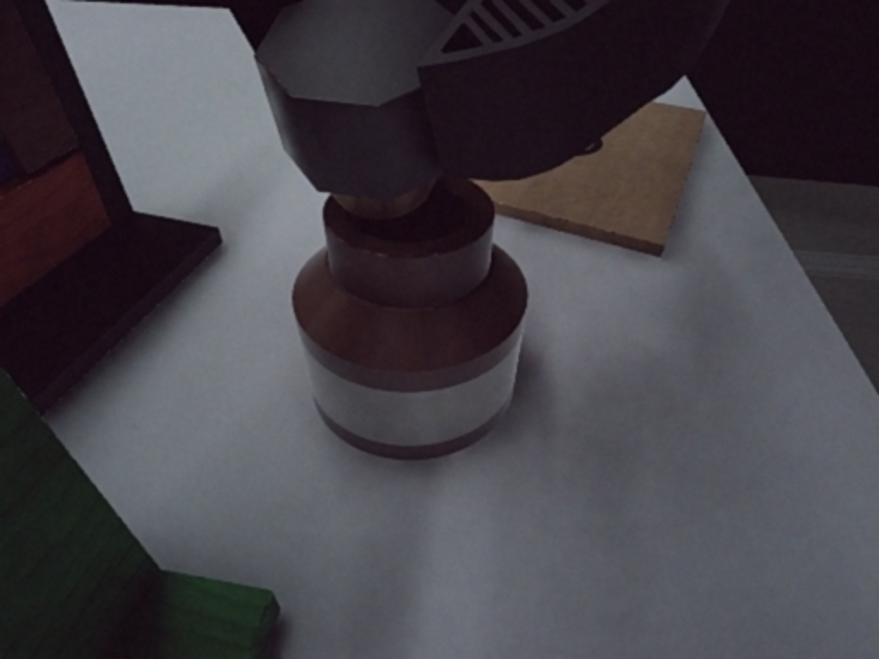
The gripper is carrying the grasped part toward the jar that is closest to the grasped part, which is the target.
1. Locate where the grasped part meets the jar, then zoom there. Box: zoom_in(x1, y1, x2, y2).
zoom_in(130, 0, 520, 390)
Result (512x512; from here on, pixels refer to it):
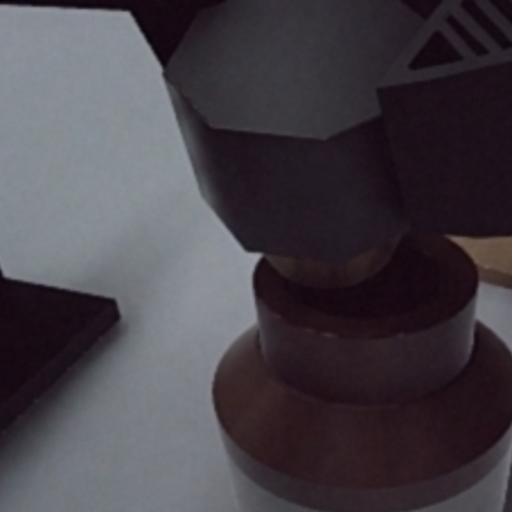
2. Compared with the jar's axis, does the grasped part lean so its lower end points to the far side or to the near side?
Far side
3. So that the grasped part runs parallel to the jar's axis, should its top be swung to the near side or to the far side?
Far side
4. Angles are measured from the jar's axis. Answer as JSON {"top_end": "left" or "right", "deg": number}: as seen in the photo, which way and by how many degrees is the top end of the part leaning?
{"top_end": "left", "deg": 3}
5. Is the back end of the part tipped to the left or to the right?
left
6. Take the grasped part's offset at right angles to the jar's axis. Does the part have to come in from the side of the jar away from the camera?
Yes
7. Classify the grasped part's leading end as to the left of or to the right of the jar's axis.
Left
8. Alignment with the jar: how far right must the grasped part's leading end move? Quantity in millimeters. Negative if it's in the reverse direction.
+5.0
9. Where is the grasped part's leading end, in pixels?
(331, 241)
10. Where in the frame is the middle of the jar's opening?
(366, 271)
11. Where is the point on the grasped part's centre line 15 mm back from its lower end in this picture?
(319, 155)
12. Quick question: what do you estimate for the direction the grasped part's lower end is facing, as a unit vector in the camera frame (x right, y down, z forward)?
[0.01, 0.52, 0.85]
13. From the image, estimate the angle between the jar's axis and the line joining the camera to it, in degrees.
59
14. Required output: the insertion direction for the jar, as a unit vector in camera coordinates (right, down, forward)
[-0.02, 0.73, 0.69]
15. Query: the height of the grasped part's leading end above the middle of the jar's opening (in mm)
4.1
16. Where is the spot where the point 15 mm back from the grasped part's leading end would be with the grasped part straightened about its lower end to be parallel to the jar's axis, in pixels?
(325, 139)
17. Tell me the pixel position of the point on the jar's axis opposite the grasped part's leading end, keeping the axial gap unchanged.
(365, 246)
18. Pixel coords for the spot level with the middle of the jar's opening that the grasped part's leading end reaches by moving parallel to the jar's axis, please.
(333, 265)
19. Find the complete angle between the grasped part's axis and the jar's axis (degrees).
15
